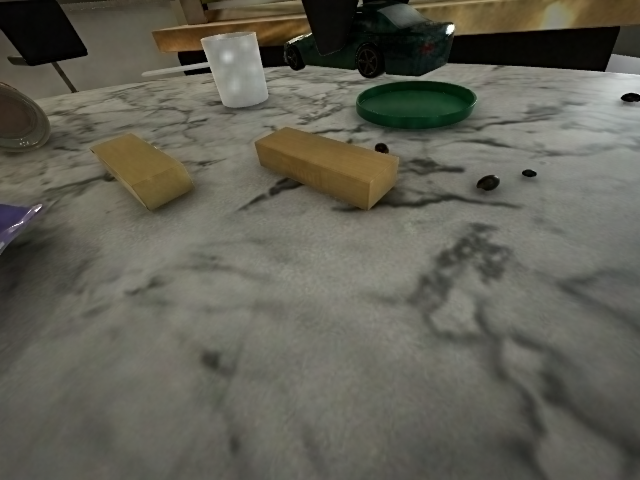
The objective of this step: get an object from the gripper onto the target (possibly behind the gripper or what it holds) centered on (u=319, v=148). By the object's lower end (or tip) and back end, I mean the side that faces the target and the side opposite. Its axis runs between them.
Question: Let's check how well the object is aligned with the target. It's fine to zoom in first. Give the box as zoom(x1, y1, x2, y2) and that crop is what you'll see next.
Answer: zoom(210, 20, 540, 350)
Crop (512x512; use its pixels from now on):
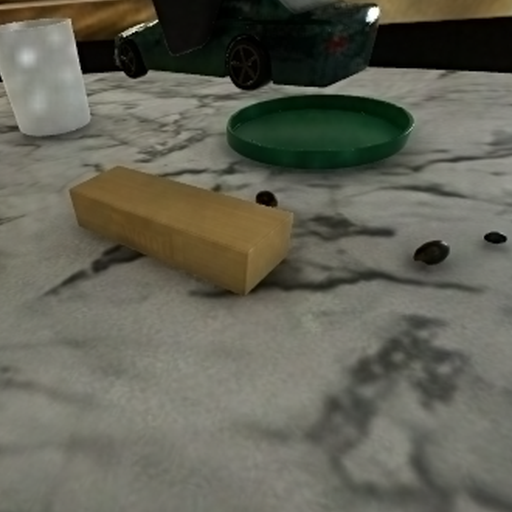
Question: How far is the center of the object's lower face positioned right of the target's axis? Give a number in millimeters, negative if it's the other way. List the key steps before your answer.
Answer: Lower end at (210, 73), target at (169, 199)
Gap along the axis ≈ 30.9 mm
Pushed straight on, it lands at (211, 185)
Its miss has a component of 42.1 px right
Scale that way ≈ 3.05 px/mm
Offset = 42.1 / 3.05 = 13.8 mm
=> 13.8
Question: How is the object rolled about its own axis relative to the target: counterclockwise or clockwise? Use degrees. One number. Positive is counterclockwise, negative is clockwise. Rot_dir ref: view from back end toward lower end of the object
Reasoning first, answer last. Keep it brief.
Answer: Across its lower end, its midline runs from (149, 67) to (291, 82)
Matched to the target, that would run from (143, 69) to (298, 79)
So it's rolled about 6° clockwise
=> -6
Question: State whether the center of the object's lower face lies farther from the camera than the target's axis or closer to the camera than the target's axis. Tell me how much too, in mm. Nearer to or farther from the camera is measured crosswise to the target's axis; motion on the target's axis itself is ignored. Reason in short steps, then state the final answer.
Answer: Lower end at (210, 73), target at (169, 199)
Gap along the axis ≈ 30.9 mm
Pushed straight on, it lands at (211, 185)
Its miss has a component of 11.7 px farther from the camera
Scale that way ≈ 1.34 px/mm
Offset = 11.7 / 1.34 = 8.7 mm
=> 8.7 mm farther
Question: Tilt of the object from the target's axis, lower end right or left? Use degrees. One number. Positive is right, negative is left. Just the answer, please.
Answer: 1
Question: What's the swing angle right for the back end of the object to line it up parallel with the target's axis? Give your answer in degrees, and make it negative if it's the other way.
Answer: 1
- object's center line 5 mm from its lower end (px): (210, 51)
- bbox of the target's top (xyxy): [66, 164, 296, 253]
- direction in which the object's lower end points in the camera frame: [0.10, 0.69, 0.72]
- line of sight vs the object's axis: 79°
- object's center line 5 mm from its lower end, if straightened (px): (210, 51)
